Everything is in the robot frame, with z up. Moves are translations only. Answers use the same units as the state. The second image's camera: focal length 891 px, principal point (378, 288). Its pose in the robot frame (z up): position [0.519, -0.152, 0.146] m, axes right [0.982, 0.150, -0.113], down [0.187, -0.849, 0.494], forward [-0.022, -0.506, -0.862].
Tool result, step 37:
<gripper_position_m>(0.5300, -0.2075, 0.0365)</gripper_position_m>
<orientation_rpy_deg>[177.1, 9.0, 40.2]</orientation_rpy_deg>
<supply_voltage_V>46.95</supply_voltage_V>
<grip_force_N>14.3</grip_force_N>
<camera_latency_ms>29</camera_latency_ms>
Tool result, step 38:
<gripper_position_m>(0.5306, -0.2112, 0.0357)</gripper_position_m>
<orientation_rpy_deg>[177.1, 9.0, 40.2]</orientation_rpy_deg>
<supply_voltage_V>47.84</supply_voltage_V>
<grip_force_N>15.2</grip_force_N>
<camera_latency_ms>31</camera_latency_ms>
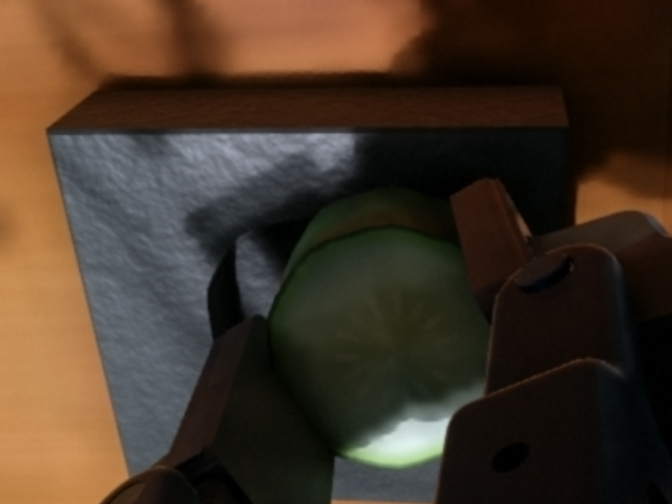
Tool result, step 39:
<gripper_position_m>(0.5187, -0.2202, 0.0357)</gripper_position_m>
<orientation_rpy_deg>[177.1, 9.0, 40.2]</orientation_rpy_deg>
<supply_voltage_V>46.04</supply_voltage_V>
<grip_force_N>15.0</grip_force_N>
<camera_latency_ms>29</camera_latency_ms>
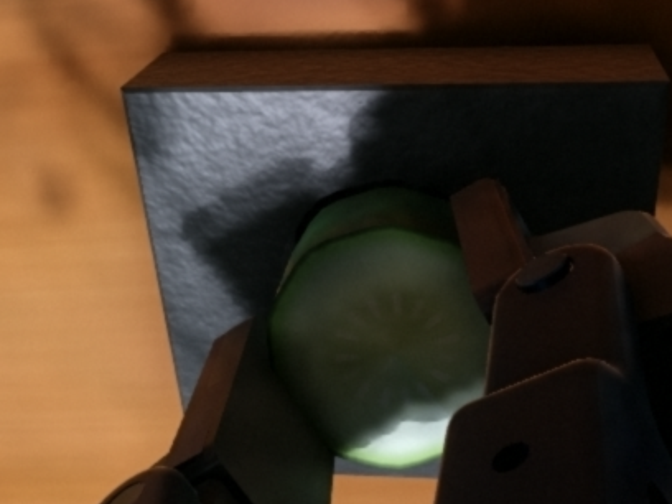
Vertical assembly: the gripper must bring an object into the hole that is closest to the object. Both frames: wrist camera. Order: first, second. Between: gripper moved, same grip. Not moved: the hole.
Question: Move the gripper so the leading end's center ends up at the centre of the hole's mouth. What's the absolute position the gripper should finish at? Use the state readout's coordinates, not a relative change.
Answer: (0.5189, -0.2231, 0.0290)

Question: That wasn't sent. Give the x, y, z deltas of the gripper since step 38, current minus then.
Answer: (-0.0119, -0.0090, 0.0000)
